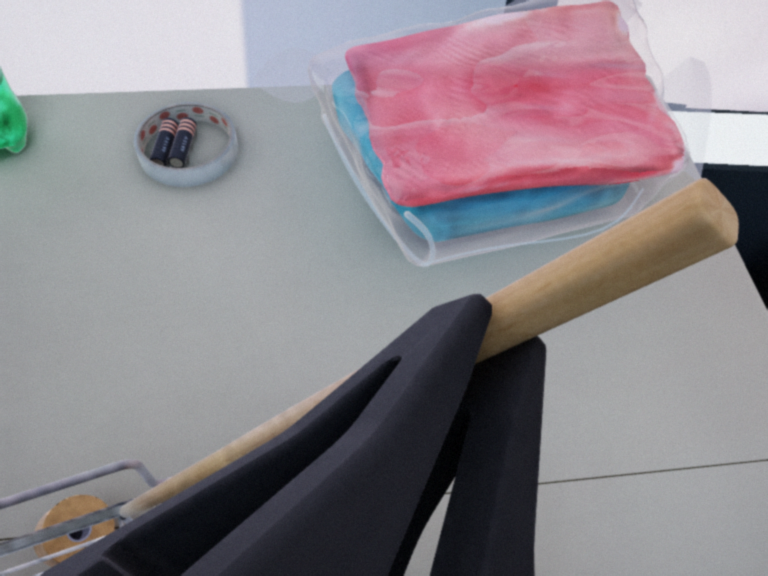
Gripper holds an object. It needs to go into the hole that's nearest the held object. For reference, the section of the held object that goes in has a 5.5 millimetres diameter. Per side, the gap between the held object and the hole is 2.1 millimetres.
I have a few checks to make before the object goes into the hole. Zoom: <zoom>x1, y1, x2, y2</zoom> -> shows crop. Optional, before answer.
<zoom>50, 456, 170, 576</zoom>
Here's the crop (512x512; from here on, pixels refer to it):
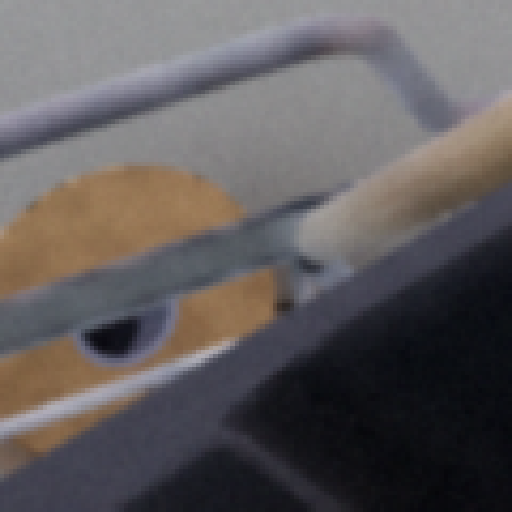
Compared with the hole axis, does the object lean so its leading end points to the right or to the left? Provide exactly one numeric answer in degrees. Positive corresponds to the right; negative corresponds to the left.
-3.5
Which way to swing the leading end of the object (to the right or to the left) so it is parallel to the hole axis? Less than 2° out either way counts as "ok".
right
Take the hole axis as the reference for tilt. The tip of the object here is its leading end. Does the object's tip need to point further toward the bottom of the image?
No
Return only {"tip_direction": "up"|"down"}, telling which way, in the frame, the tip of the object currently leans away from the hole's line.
{"tip_direction": "down"}
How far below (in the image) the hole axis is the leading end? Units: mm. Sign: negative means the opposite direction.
1.4
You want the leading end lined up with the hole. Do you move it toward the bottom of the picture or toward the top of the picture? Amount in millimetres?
up, 1.4 mm
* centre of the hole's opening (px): (124, 313)
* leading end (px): (323, 236)
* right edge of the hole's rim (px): (168, 315)
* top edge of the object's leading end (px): (328, 206)
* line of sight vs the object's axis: 16.8°
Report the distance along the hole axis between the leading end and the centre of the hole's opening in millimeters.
Can't tell exactly from nearly end-on: roughly 89 to 128 mm. A look from the side would help.
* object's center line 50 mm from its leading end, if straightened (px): (467, 167)
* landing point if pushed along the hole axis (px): (133, 326)
